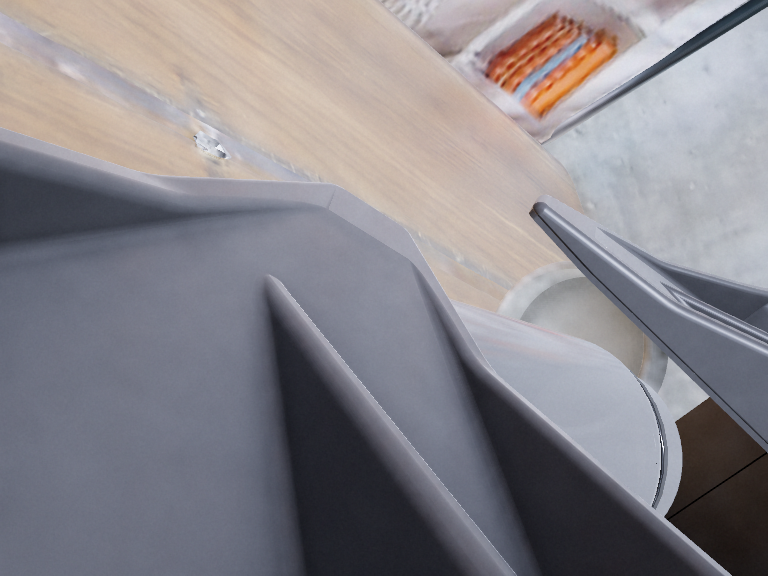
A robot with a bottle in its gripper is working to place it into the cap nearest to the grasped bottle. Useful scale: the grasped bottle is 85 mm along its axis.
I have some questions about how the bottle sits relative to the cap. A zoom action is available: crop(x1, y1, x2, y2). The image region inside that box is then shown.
crop(298, 106, 768, 576)
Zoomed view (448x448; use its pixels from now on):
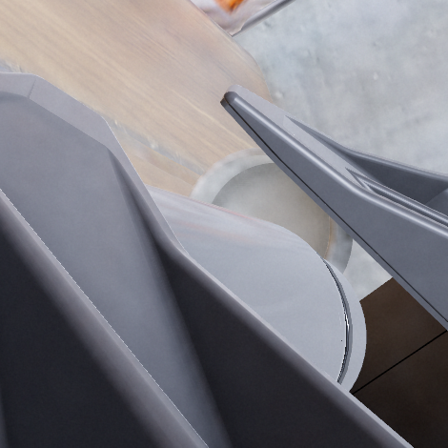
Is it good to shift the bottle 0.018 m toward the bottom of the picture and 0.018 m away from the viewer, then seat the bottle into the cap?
Not yet. That move goes the wrong way. Tilt the bottle's back end 6° toward the viewer, pivoting on its leading end. Shift the bottle 0.018 m toward the top of the picture and 0.018 m away from the viewer. Then guide it straight in.
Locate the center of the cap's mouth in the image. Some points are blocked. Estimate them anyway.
[253, 228]
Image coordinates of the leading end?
[282, 332]
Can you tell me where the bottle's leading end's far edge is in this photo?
[210, 313]
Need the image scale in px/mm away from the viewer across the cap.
4.4
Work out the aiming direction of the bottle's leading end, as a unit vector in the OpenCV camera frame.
[0.64, 0.19, 0.74]
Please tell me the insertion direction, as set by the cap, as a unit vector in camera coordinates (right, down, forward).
[0.57, 0.18, 0.80]
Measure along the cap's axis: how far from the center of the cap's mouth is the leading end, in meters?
0.020 m
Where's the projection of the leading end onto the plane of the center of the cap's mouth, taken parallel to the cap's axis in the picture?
[319, 335]
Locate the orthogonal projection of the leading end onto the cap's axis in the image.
[211, 215]
